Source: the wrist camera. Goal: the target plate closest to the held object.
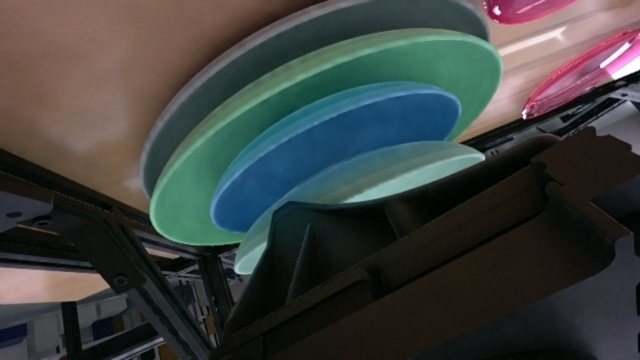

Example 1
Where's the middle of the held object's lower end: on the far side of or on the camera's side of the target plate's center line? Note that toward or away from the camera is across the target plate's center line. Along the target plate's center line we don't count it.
Far side

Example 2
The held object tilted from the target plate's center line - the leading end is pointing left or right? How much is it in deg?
0.4 degrees right
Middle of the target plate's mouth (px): (339, 179)
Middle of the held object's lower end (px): (342, 185)
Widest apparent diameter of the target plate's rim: 266 px
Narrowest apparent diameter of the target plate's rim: 84 px
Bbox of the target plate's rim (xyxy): [214, 93, 457, 231]
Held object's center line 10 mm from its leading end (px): (347, 196)
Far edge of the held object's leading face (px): (349, 199)
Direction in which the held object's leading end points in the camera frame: [-0.39, -0.87, 0.31]
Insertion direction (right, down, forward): [-0.39, -0.86, 0.32]
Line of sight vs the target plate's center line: 73.0 degrees
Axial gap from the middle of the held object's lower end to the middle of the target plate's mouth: 0.25 cm
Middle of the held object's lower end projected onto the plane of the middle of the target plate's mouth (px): (341, 183)
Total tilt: 0.5 degrees
